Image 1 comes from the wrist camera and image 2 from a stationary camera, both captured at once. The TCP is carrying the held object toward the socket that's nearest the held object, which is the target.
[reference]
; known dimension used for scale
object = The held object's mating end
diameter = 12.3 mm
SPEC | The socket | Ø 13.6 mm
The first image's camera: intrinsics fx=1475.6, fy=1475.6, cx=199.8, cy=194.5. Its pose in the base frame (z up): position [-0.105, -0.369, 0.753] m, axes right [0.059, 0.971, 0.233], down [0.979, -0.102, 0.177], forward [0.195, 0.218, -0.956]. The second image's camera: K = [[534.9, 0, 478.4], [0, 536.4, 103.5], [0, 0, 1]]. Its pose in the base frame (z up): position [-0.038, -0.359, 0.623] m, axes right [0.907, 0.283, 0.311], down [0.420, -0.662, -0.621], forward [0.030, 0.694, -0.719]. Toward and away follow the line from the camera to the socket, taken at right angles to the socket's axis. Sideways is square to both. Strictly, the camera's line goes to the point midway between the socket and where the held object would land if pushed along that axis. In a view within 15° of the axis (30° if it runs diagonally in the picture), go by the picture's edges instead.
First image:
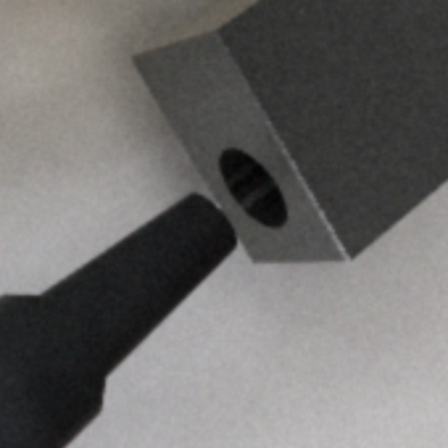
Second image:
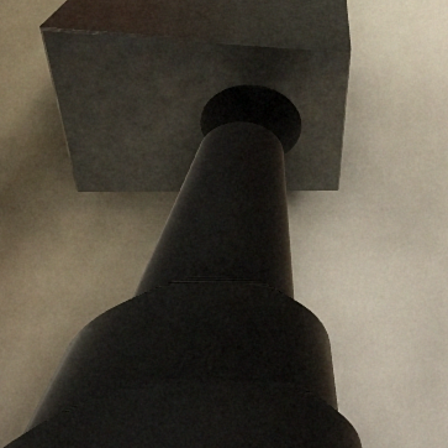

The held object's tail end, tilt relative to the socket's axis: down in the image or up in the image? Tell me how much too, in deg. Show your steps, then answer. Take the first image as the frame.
Leading end at [211, 222]
30 mm back along its center line: [47, 355]
If it were straight, that would be at [44, 351]
The difference has a component of 4.7 px down in the image
At about 7.74 px/mm, that's 4.7 / 7.74 = 0.6 mm
Its tail end leans asin(0.6 / 30) = 1° that way, so its leading end points up in the image
Answer: 1° down
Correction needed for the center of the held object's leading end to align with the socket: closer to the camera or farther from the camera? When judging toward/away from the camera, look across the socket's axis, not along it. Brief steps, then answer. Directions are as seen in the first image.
The first image: leading end at [211, 222], socket at [252, 188]
The second image: leading end at [242, 153], socket at [252, 125]
Let g be the gap along the axis, d the offset away from the first image's camera, and s the offset downward in the first image
s ≈ 0.2 mm
In the first image it looks 7.3 mm out along the axis: 0.89 g + 0.45 d = 7.3
In the second image it looks 3.8 mm out along the axis: 0.57 g + 0.75 d - 0.34 s = 3.8
Solving: g = 9.1 mm, d = -1.7 mm
Answer: farther
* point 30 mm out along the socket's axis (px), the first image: [93, 311]
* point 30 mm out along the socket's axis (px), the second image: [219, 296]
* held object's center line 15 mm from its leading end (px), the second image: [227, 239]
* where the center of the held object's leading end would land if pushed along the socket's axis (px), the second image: [250, 115]
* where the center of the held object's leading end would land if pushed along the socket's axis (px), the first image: [258, 186]
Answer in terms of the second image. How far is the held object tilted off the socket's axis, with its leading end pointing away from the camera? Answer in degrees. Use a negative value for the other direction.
0
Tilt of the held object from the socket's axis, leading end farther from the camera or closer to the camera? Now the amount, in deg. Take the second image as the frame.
0°
